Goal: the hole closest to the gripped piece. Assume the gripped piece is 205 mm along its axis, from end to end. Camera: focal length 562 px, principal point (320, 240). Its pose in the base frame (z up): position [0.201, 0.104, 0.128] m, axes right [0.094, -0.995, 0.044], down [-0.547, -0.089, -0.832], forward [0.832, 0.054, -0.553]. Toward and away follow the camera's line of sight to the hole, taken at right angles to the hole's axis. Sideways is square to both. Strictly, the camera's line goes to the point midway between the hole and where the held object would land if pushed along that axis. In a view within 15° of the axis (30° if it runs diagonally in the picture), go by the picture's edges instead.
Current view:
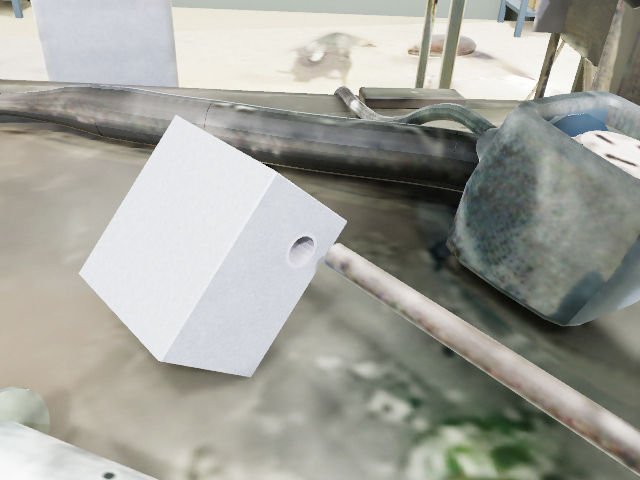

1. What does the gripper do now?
Move the gripped piece 4.0 mm down in the image and 1.3 mm towards the camera. Then slide it straight in.
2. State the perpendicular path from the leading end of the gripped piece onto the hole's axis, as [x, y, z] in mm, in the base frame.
[-2.8, 2.5, -1.9]
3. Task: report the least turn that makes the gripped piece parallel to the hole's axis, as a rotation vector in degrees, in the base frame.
[0, 0, 0]
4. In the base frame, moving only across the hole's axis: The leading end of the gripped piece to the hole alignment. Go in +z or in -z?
-z
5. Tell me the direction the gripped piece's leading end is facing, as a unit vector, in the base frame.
[0.66, 0.75, 0.01]
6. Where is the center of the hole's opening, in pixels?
(301, 250)
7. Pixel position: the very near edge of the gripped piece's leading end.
(326, 249)
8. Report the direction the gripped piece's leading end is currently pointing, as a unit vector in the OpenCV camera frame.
[-0.68, -0.44, 0.59]
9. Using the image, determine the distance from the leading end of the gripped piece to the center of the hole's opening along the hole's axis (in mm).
8.5
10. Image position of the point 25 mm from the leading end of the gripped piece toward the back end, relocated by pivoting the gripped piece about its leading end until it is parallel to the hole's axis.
(402, 298)
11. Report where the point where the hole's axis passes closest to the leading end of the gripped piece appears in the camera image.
(322, 264)
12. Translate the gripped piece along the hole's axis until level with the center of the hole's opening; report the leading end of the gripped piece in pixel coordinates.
(311, 240)
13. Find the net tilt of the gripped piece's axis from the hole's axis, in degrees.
1
